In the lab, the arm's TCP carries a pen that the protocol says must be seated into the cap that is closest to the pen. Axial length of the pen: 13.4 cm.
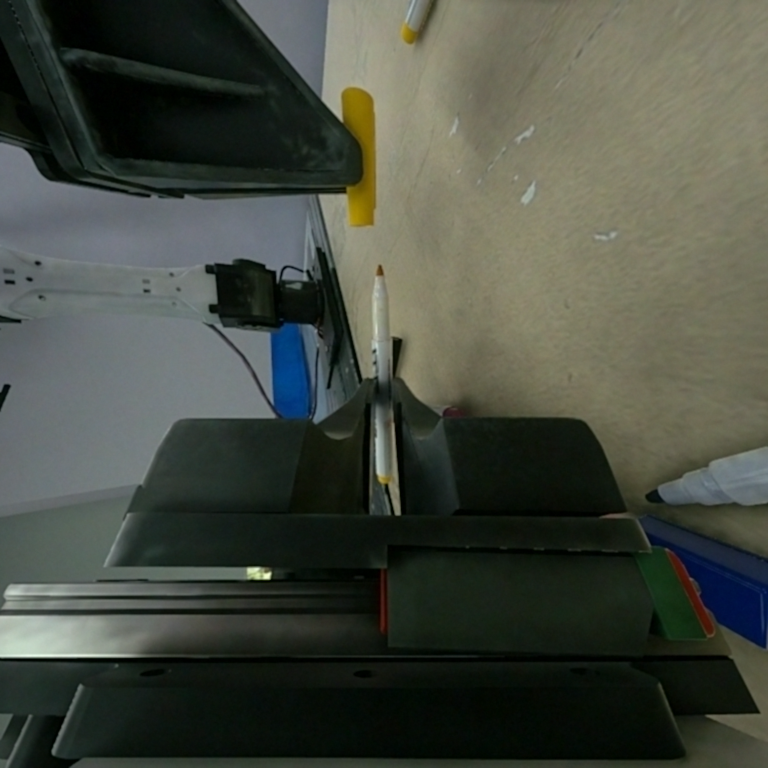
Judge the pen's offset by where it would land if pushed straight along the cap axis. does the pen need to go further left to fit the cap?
yes

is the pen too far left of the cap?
no

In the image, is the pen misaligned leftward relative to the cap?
No
